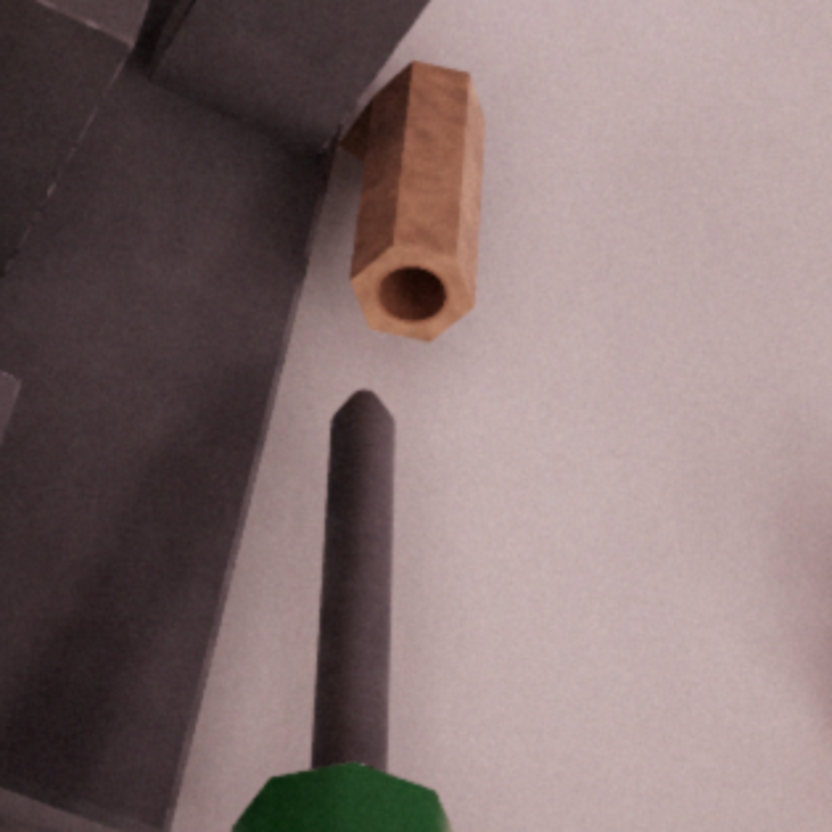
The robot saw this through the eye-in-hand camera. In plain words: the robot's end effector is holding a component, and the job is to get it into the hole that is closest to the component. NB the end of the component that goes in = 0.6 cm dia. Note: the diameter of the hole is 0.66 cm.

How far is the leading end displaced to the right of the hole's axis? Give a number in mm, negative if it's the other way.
-3.5

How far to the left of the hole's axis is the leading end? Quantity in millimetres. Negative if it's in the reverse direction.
3.5

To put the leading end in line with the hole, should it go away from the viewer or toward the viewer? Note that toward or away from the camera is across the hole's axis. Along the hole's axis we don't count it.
toward

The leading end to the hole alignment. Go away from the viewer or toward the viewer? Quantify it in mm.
2.1 mm toward

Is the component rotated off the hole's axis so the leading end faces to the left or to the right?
left

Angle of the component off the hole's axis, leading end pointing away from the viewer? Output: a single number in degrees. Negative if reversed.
-1

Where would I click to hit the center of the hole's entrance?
(412, 294)

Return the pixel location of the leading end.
(364, 398)

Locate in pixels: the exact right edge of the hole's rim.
(446, 297)

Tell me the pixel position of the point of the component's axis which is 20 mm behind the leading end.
(358, 550)

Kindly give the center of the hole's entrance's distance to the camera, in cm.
21.1 cm

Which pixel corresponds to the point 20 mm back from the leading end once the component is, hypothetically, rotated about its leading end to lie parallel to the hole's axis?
(347, 547)

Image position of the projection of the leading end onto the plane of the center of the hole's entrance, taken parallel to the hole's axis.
(374, 307)
